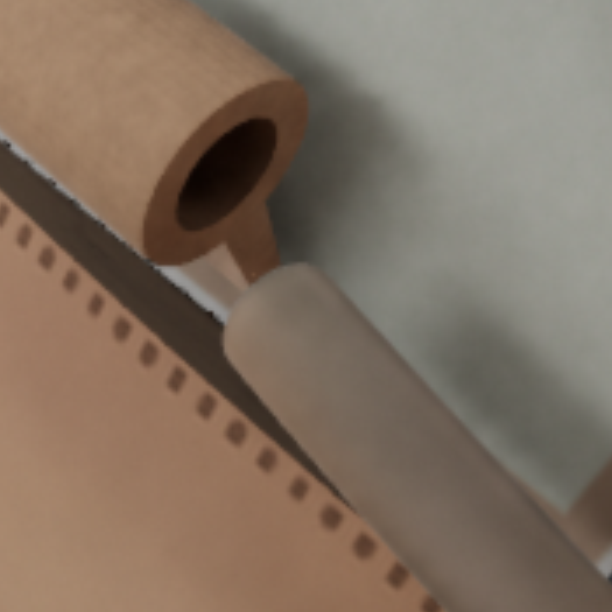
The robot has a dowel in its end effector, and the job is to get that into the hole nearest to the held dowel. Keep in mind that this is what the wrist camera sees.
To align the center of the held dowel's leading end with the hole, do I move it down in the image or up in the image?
up
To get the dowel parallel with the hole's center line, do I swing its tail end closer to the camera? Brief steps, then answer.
If it were straight, the dowel would be seen about 67° from end-on
It's seen about 59° from end-on
Its tail end leans 67 - 59 = 8° closer to the camera, so its leading end points farther from the camera
Answer: no
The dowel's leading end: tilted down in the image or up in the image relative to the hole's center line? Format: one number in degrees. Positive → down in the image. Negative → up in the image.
-7
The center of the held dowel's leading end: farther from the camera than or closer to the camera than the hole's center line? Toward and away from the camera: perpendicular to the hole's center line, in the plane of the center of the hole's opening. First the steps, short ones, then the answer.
Leading end at [261, 297], hole at [227, 175]
Gap along the axis ≈ 18.6 mm
Pushed straight in, it lands at [170, 220]
Its miss has a component of 14.9 px closer to the camera
Scale that way ≈ 3.29 px/mm
Offset = 14.9 / 3.29 = 4.5 mm
Answer: closer
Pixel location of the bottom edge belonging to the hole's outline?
[182, 228]
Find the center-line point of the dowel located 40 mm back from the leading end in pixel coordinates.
[450, 512]
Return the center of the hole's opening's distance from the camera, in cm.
15.6 cm
